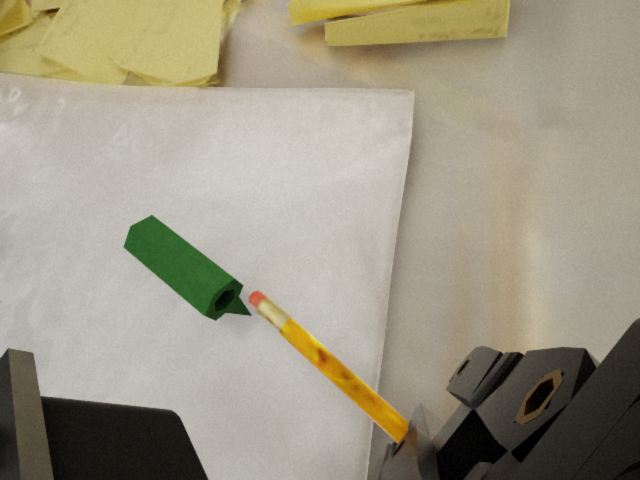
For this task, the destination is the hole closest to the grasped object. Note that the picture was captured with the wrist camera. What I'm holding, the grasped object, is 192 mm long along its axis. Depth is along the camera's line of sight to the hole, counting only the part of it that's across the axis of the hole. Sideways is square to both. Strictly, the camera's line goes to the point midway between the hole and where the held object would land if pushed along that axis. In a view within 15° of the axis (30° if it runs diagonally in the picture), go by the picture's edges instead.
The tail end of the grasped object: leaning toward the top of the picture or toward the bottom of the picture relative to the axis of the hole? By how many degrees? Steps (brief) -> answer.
Leading end at [252, 295]
50 mm back along its center line: [345, 380]
If it were straight, that would be at [351, 371]
The difference has a component of 9.9 px toward the bottom of the picture
At about 2.79 px/mm, that's 9.9 / 2.79 = 3.5 mm
Its tail end leans asin(3.5 / 50) = 4° that way, so its leading end points toward the top of the picture
So: down, 4°
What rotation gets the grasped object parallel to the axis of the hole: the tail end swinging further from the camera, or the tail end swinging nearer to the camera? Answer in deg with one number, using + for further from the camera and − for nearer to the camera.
-3
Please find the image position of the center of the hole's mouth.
[224, 300]
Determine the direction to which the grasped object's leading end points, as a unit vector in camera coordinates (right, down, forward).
[-0.74, -0.59, 0.32]
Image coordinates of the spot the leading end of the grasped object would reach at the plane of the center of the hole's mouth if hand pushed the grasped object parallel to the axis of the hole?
[238, 283]
